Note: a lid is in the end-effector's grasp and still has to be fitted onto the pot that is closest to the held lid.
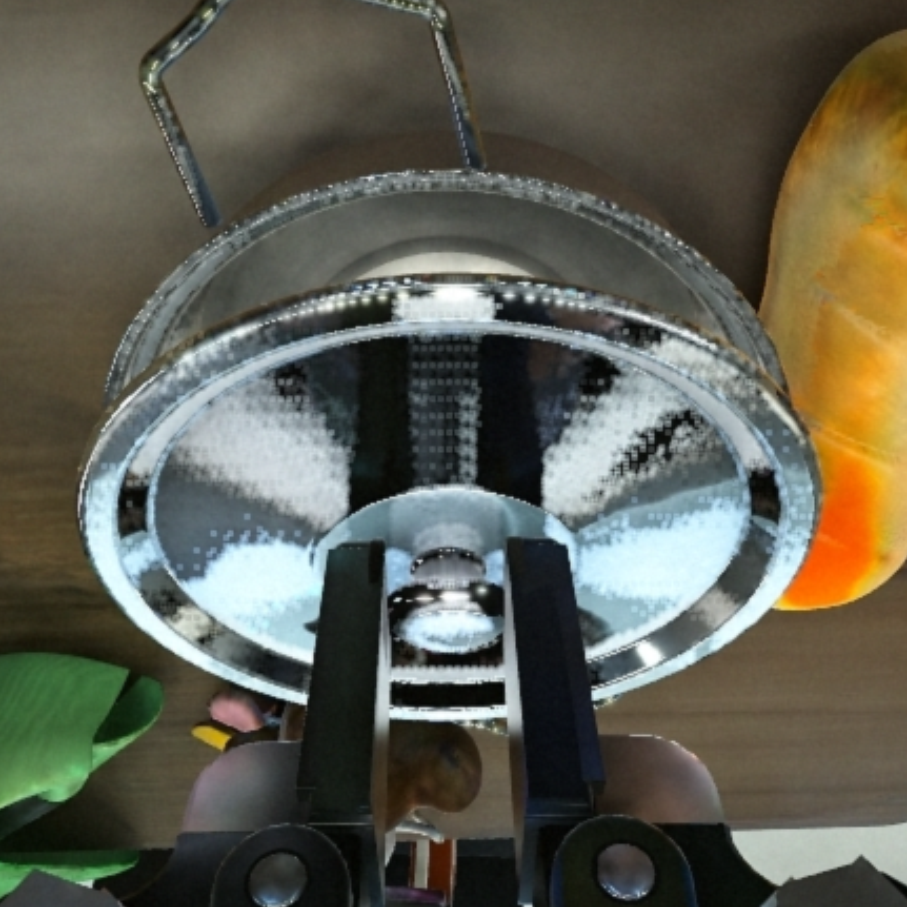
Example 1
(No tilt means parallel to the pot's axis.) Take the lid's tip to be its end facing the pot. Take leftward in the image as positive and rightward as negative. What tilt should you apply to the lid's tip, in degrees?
-2°

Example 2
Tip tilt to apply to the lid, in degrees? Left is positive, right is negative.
-2°

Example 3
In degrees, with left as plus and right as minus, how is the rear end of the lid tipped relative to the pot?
-2°

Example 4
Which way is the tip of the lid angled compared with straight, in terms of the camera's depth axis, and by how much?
Toward the camera, 9°

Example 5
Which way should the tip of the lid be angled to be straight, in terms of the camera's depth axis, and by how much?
Away from the camera, 9°
